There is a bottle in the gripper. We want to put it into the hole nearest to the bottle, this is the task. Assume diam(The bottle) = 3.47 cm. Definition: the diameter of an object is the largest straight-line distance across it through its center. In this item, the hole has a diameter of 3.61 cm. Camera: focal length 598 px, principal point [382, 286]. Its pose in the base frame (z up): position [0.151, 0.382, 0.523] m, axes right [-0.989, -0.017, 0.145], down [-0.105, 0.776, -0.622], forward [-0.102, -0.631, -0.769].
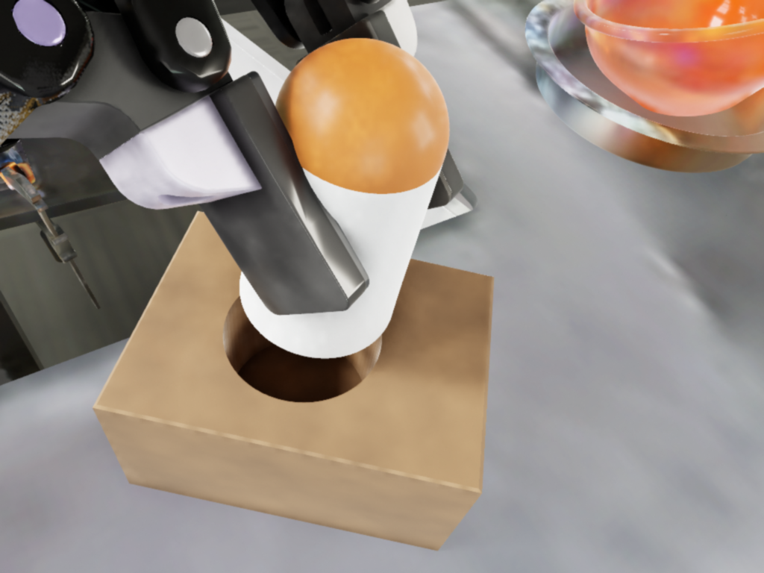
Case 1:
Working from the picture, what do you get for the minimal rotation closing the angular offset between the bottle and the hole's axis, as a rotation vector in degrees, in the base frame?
[1, 6, 0]

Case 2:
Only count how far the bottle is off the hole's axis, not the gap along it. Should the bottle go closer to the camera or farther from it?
Closer

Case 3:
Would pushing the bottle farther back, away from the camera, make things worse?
Yes

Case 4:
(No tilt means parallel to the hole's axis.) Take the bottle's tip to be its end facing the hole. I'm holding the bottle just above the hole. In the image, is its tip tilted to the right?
No

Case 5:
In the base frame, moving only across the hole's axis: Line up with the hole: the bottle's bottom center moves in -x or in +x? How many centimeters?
+x, 0.22 cm

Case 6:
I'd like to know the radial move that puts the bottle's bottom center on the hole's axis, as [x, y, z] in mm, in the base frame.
[2.2, 5.6, 0.0]

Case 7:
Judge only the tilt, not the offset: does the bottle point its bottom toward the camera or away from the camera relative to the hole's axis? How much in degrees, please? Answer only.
away, 1°

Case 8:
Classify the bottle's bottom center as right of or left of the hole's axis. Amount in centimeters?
right, 0.24 cm

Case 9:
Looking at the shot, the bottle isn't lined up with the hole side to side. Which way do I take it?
Left

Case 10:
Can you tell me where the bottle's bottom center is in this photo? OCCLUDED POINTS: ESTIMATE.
[318, 292]

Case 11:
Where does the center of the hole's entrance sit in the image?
[304, 331]

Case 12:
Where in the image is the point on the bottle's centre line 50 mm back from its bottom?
[366, 111]

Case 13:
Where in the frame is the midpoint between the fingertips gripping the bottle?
[374, 250]

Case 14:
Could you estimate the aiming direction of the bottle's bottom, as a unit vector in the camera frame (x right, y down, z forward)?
[-0.24, 0.59, 0.77]

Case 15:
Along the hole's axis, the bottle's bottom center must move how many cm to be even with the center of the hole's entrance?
0.78 cm

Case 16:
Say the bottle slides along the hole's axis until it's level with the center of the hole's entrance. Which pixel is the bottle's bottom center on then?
[316, 312]

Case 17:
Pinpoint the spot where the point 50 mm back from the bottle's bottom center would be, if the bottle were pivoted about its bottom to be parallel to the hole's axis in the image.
[337, 102]
